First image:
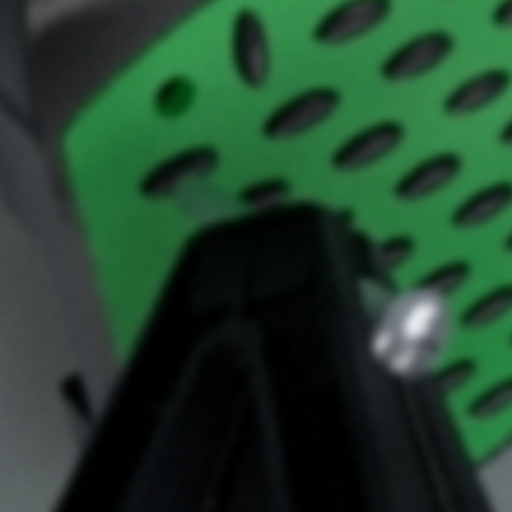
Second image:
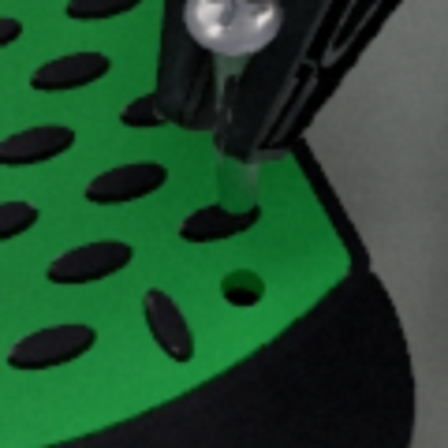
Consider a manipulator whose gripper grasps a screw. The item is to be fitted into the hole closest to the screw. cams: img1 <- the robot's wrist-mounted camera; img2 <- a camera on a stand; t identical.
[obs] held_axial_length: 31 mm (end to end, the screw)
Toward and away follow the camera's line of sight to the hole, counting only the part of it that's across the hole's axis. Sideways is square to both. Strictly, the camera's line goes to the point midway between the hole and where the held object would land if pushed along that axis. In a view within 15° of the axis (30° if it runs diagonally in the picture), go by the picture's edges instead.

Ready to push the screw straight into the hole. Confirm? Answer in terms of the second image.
Not yet. Tilt the screw's tail end 3.4 degrees right and 6.6 degrees away from the camera, pivoting on its leading end. Shift the screw 1 mm right and 7 mm towards the camera. Then push it straight in.
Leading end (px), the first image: (190, 193)
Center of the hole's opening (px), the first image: (175, 97)
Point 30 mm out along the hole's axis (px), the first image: (367, 267)
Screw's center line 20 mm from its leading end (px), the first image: (331, 284)
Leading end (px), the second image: (237, 196)
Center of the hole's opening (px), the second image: (242, 287)
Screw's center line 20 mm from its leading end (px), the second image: (235, 79)
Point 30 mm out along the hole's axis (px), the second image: (264, 85)
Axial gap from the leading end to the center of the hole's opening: 5 mm
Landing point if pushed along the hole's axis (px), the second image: (235, 224)
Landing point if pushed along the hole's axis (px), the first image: (166, 170)
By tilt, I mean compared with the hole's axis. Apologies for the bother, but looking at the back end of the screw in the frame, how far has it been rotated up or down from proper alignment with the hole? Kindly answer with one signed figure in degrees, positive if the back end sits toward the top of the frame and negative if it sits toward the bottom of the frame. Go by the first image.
+7.4°
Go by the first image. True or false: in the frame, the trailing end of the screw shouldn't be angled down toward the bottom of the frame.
False
